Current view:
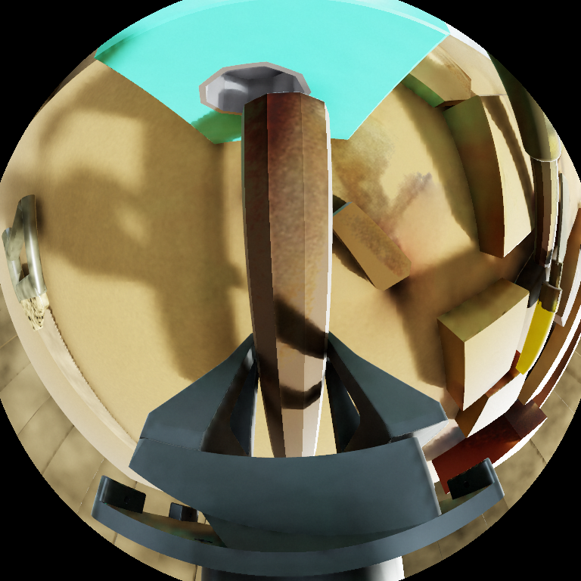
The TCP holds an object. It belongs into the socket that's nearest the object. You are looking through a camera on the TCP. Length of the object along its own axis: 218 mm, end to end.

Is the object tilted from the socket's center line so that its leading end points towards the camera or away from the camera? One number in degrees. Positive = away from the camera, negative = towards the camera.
0
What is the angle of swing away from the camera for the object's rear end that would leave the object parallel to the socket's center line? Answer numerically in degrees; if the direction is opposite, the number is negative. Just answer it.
0
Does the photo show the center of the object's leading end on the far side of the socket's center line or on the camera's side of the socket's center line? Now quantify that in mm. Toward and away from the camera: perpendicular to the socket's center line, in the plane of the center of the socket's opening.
Far side, 9.8 mm
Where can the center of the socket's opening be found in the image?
[254, 94]
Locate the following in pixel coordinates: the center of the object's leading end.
[284, 111]
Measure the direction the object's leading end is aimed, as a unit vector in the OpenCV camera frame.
[-0.02, -0.94, -0.34]
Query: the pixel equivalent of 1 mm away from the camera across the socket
1.3
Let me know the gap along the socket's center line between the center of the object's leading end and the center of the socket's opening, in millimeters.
3.8 mm
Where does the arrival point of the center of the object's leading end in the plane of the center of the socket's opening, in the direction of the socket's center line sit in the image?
[284, 104]
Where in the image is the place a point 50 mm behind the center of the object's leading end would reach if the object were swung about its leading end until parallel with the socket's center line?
[287, 226]
